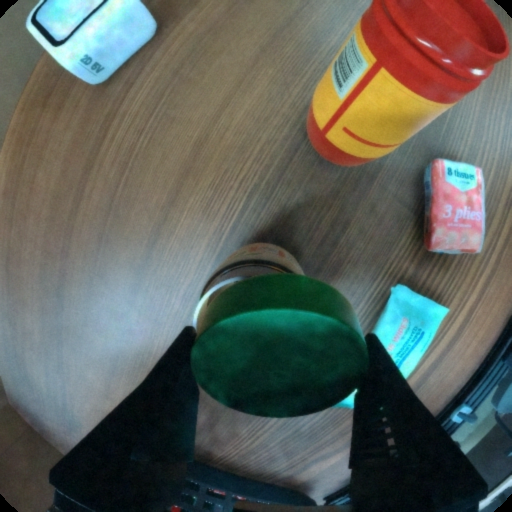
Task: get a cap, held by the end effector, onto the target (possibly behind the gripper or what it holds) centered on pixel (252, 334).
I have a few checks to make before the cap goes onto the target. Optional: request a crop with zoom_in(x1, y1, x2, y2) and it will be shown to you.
zoom_in(140, 232, 420, 512)
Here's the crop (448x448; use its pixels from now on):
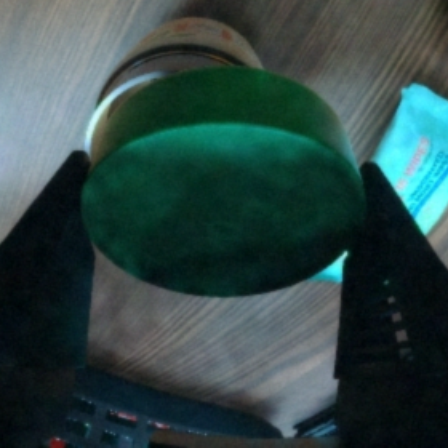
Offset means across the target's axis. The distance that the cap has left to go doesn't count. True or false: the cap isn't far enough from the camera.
True
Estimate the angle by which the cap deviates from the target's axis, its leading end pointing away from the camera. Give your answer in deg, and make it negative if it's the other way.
-14
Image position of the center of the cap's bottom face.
(223, 175)
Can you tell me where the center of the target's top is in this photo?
(180, 164)
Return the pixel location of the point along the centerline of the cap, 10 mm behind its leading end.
(223, 204)
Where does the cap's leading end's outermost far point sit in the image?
(213, 246)
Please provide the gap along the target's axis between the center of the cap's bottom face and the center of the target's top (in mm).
12
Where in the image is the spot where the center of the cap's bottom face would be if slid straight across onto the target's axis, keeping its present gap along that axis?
(176, 185)
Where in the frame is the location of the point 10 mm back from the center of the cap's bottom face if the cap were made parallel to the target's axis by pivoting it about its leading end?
(224, 196)
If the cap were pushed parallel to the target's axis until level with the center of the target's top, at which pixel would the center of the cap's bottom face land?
(223, 154)
